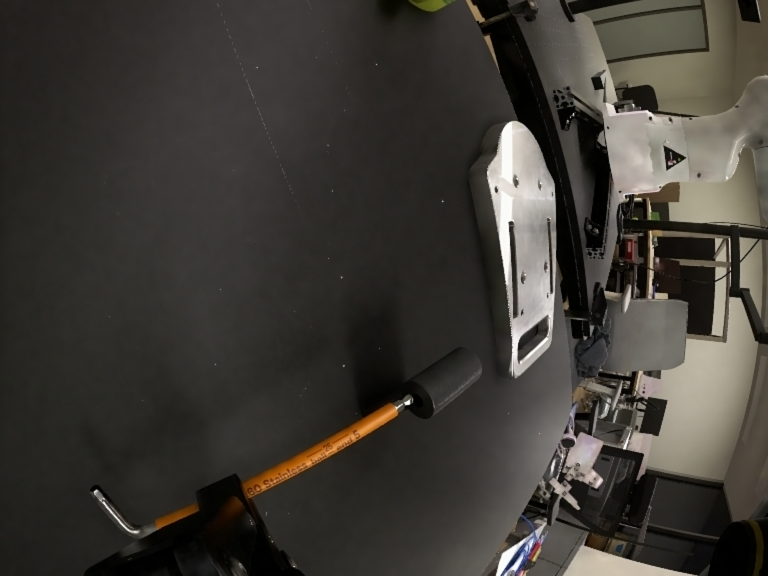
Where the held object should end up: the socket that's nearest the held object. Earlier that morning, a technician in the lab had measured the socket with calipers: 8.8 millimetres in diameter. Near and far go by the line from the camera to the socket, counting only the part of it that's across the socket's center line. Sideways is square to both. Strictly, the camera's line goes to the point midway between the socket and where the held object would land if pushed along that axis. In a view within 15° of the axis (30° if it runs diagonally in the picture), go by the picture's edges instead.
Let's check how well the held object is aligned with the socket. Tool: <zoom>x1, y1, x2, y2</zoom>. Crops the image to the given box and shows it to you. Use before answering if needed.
<zoom>360, 360, 460, 460</zoom>
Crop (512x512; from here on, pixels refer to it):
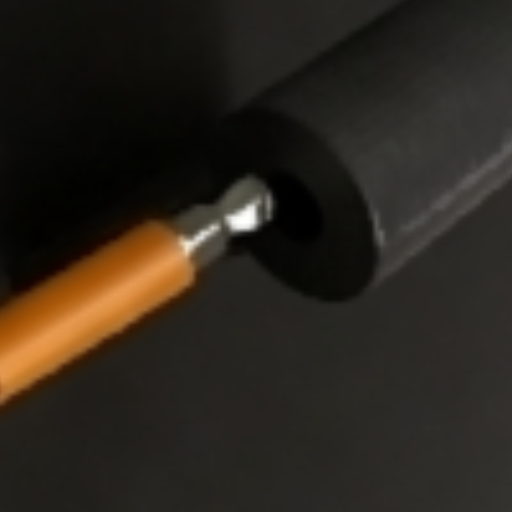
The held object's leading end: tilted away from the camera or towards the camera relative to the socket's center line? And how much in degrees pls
towards, 10°
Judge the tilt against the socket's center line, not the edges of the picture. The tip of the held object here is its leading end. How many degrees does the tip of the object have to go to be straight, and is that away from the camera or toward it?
10°, away from the camera
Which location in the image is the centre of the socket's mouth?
(291, 207)
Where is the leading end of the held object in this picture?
(262, 193)
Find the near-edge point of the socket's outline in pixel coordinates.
(311, 193)
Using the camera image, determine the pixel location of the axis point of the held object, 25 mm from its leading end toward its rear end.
(61, 318)
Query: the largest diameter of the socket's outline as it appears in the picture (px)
84 px
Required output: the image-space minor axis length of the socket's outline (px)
49 px
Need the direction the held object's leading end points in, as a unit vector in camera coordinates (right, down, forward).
[0.80, -0.34, 0.50]
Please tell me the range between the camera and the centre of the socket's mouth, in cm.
17.7 cm
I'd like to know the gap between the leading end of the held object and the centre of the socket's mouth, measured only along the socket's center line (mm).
3 mm
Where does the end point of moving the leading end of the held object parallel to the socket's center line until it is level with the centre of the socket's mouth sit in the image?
(280, 180)
